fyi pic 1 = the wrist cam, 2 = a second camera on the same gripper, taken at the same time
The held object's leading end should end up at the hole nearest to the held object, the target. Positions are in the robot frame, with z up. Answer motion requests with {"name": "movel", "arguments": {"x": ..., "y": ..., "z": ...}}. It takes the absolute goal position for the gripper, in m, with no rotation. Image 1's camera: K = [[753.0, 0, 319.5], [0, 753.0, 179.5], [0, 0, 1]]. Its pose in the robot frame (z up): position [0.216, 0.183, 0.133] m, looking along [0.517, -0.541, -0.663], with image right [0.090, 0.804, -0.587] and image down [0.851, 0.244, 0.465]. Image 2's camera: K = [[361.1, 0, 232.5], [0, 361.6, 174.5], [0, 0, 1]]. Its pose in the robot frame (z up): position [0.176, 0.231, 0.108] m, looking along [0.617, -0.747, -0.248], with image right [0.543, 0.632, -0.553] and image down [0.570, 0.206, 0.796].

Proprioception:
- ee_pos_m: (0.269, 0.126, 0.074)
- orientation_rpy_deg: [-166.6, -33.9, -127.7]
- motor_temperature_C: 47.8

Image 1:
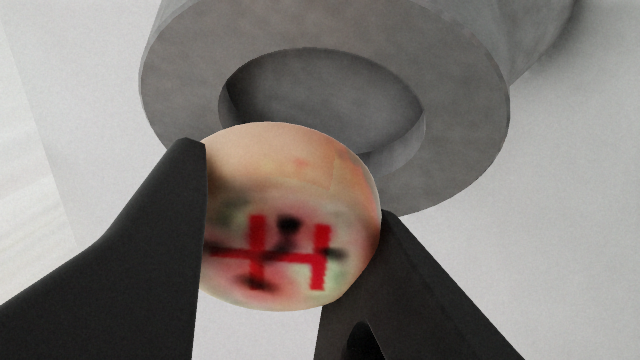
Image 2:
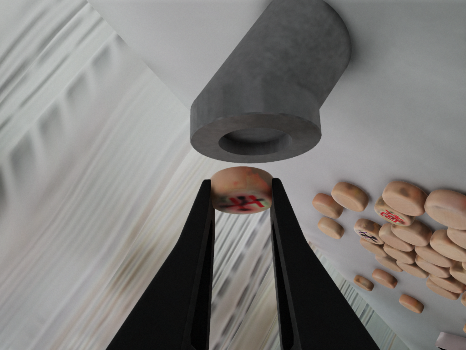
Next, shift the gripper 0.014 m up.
{"name": "movel", "arguments": {"x": 0.269, "y": 0.126, "z": 0.088}}
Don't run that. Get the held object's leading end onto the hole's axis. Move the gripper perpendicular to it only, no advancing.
{"name": "movel", "arguments": {"x": 0.275, "y": 0.128, "z": 0.071}}
